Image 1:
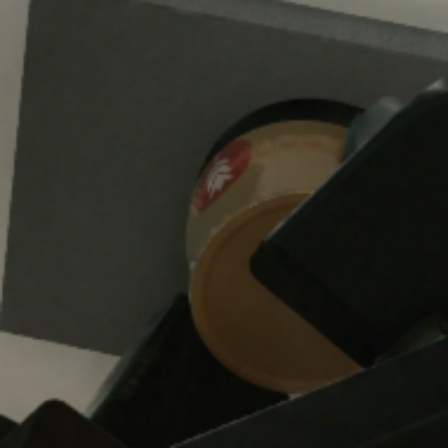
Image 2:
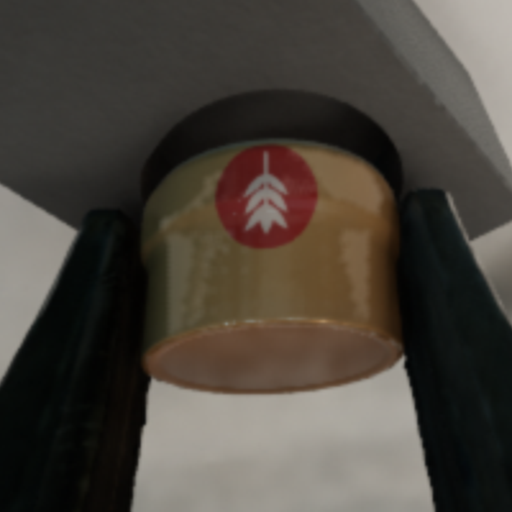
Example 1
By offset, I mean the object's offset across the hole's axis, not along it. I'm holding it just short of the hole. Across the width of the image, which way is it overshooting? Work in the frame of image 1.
To the left.

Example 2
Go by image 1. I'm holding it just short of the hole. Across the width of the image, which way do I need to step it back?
To the right.

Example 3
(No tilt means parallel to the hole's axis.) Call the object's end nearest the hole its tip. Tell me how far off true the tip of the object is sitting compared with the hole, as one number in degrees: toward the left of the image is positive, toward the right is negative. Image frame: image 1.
10.5°

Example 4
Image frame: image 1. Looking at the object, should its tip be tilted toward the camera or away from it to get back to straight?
away

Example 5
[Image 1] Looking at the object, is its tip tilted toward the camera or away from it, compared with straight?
toward

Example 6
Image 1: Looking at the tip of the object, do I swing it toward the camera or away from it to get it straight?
Away
